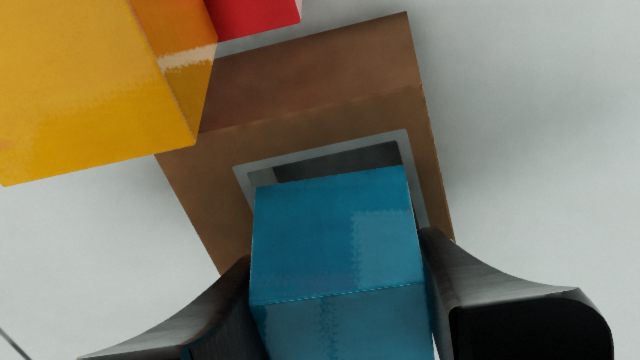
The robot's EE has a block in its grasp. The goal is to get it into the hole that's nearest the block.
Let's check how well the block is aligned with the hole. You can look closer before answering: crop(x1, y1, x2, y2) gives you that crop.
crop(110, 60, 410, 360)
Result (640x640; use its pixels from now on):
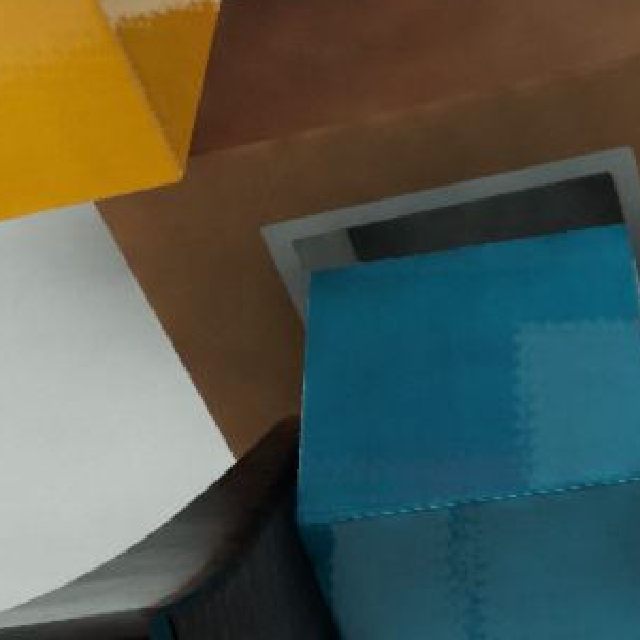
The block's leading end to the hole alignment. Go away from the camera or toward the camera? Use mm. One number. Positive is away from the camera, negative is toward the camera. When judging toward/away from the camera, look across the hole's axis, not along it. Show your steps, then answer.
Leading end at (491, 356), hole at (489, 323)
Gap along the axis ≈ 2.5 mm
Pushed straight in, it lands at (490, 342)
Its miss has a component of 19.5 px away from the camera
Scale that way ≈ 5.56 px/mm
Offset = 19.5 / 5.56 = 3.5 mm
So: -3.5
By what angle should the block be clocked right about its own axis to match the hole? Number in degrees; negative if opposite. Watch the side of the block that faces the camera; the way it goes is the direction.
-5
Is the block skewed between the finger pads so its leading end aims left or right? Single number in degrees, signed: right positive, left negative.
0
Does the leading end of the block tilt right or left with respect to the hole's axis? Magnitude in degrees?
1° left
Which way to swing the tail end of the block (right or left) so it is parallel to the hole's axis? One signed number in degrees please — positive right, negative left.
-1
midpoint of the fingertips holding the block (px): (502, 466)
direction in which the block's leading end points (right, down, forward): [-0.03, -0.66, 0.75]
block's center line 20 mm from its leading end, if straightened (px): (495, 473)
